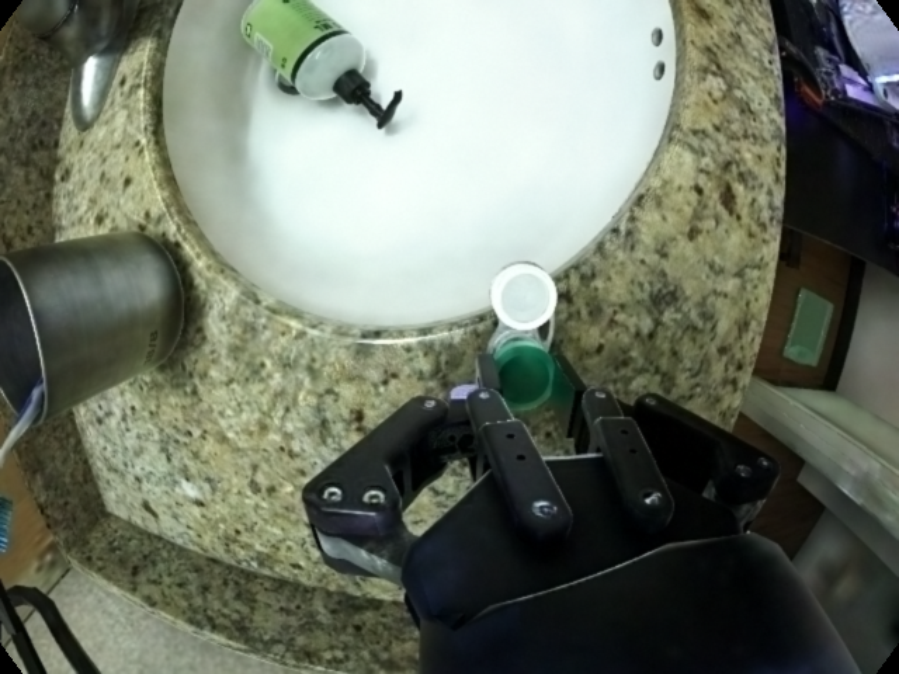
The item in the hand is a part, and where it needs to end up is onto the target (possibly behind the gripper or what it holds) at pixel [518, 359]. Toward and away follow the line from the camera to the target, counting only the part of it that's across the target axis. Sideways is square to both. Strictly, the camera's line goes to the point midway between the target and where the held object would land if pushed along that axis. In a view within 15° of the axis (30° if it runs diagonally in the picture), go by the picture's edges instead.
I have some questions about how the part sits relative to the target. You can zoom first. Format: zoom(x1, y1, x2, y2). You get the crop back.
zoom(440, 260, 590, 410)
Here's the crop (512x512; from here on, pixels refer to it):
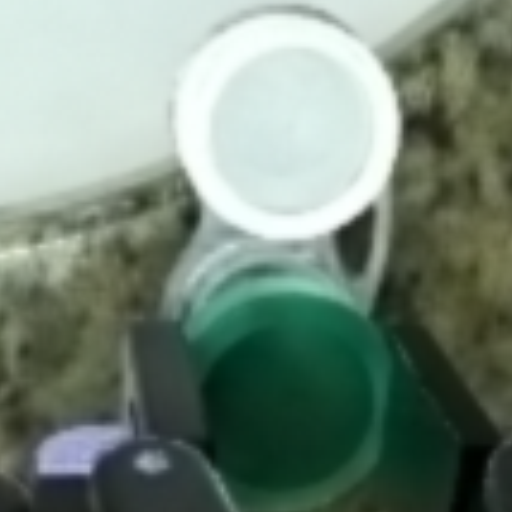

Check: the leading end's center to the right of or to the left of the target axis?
left
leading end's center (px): x=274, y=384
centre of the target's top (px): x=268, y=338
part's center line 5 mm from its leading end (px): x=281, y=397
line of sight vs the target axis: 21°
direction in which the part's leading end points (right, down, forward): [0.01, -0.26, 0.96]
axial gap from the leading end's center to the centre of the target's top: 12.2 mm
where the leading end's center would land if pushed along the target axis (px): x=259, y=354
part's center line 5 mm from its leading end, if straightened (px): x=281, y=397
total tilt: 0°
